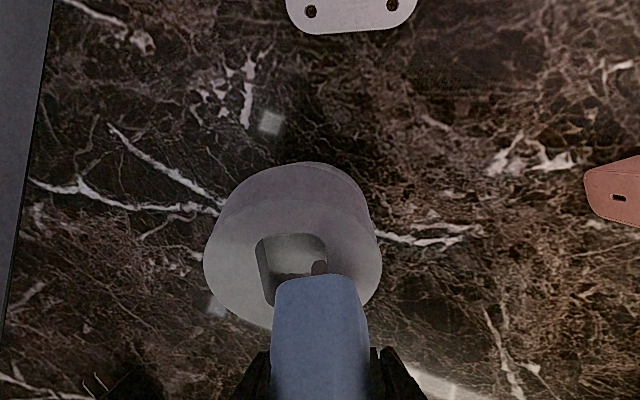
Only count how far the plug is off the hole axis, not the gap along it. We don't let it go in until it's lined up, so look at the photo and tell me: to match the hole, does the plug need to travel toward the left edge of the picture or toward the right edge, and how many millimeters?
Toward the left edge, 12.3 mm
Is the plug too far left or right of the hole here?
right
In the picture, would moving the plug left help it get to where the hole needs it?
Yes
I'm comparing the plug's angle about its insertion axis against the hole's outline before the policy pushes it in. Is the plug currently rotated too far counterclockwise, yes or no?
Yes.
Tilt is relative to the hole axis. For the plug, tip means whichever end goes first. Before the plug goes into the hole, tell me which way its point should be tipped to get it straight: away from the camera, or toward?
Away
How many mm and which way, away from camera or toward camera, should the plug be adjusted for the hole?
8.5 mm away from the camera.
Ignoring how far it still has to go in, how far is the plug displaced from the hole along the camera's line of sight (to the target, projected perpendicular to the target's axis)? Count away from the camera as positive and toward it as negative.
-8.5 mm
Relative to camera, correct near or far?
Far
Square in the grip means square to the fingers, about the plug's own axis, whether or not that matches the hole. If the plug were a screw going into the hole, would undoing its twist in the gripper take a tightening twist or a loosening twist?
It would take a tightening twist of 14 degrees.
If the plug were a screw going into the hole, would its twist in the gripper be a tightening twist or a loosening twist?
It would be a loosening twist of 14 degrees.
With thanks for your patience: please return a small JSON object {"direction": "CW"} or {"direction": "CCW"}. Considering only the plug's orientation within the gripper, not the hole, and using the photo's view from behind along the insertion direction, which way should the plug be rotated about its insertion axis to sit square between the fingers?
{"direction": "CW"}
